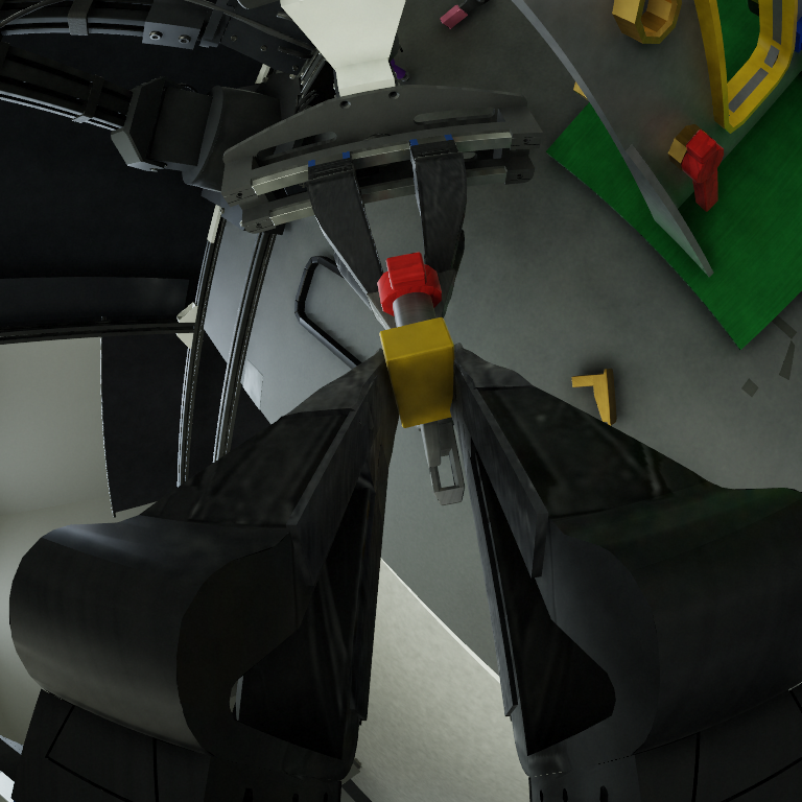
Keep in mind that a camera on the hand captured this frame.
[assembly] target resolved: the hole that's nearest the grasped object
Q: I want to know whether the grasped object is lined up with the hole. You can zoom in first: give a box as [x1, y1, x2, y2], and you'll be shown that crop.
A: [350, 380, 480, 510]
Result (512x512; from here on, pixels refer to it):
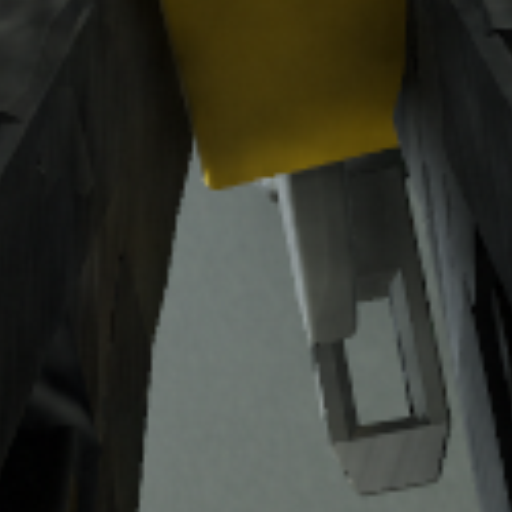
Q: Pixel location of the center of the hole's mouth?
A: (374, 354)
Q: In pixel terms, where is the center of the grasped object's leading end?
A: (329, 318)
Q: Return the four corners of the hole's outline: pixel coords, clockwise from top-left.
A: (330, 290), (393, 278), (419, 418), (355, 430)
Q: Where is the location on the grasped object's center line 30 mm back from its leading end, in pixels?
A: (292, 65)
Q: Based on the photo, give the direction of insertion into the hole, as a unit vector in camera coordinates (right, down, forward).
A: [0.10, 0.26, 0.96]
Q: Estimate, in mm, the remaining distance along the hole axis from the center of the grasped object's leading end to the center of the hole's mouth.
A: Unclear from nearly end-on: probably 0 to 11 mm. A side view would help.
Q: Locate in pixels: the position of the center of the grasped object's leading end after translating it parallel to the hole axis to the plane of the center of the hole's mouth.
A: (330, 323)
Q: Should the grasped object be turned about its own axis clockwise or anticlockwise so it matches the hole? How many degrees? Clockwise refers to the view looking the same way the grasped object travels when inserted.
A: clockwise, 4°
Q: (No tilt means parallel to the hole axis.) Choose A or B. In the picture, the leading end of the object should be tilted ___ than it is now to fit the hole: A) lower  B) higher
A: B
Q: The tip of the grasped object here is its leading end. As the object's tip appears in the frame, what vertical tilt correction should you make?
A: Tip tilted up
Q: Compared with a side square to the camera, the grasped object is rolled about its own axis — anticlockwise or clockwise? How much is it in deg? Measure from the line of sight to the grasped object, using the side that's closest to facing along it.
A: anticlockwise, 6°
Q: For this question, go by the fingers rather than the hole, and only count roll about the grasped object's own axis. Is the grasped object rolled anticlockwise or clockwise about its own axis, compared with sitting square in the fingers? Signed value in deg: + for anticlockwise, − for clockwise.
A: 11
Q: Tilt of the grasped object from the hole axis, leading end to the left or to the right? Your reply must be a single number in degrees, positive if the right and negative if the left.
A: 2
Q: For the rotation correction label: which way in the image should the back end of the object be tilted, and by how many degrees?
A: Right, 2°
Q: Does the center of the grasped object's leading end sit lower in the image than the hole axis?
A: no
